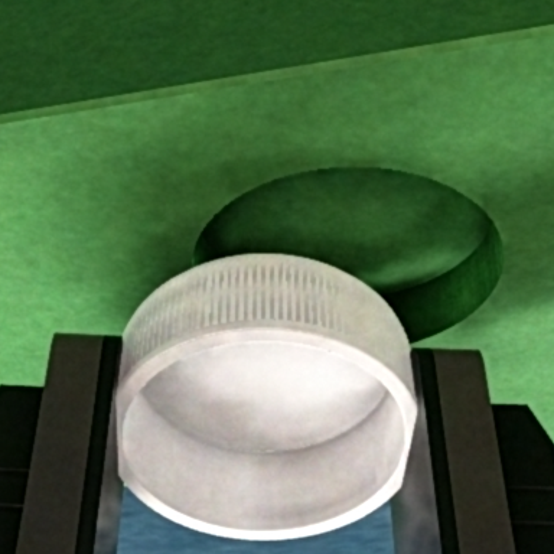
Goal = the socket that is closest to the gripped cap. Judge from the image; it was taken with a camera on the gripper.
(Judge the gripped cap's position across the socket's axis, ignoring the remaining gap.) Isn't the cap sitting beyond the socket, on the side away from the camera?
Yes

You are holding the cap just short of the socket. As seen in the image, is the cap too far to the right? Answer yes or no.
No

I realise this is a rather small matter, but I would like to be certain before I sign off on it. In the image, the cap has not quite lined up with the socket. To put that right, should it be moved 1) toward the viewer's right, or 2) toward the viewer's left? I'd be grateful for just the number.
1

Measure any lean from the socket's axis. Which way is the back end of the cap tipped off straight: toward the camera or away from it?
The back end is tipped toward the camera.

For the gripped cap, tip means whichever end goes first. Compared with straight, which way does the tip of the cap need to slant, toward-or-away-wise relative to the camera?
Toward the camera

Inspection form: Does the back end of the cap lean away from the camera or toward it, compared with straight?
The back end leans 13° toward the camera.
